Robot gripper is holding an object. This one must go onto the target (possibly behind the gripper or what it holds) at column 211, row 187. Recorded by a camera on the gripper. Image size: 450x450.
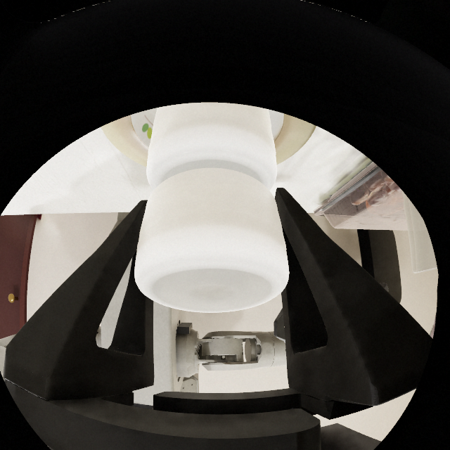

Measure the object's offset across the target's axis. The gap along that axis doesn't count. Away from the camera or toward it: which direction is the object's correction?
Toward the camera.

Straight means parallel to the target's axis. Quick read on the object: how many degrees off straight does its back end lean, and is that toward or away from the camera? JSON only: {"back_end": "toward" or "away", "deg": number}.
{"back_end": "toward", "deg": 19.7}
